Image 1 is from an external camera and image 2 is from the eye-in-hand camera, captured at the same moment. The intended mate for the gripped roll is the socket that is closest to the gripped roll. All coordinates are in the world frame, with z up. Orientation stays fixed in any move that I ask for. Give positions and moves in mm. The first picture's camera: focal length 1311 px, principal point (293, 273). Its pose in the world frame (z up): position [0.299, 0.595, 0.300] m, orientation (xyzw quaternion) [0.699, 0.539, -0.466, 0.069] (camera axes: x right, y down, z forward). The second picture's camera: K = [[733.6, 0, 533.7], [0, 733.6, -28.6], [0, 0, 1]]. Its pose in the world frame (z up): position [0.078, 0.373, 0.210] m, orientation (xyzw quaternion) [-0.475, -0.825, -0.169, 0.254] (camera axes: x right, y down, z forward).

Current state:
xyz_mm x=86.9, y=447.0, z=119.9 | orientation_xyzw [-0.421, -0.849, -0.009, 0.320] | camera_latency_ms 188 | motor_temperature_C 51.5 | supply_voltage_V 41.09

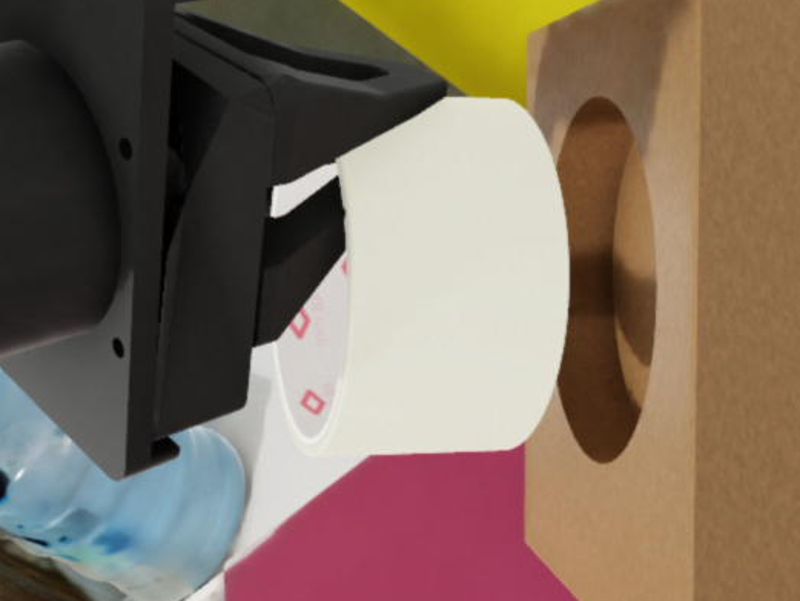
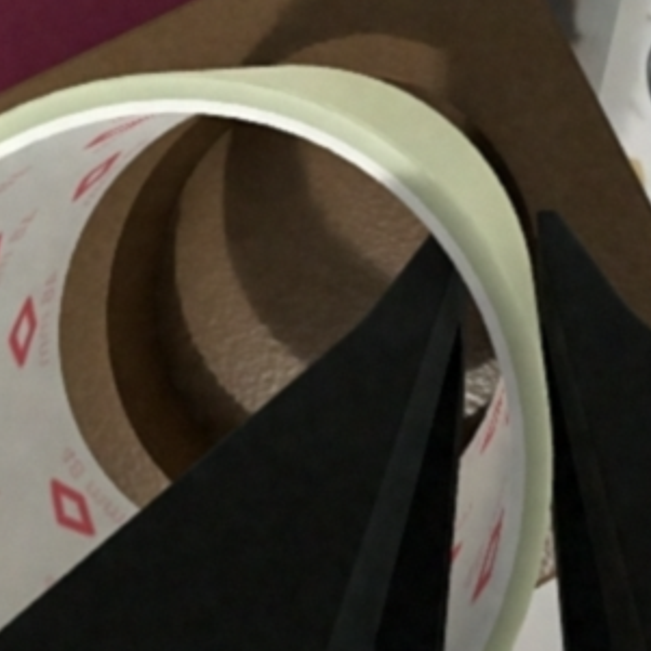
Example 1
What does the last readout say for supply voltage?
41.09 V
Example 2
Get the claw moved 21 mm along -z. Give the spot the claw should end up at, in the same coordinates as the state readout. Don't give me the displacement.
x=86.9, y=447.0, z=98.9
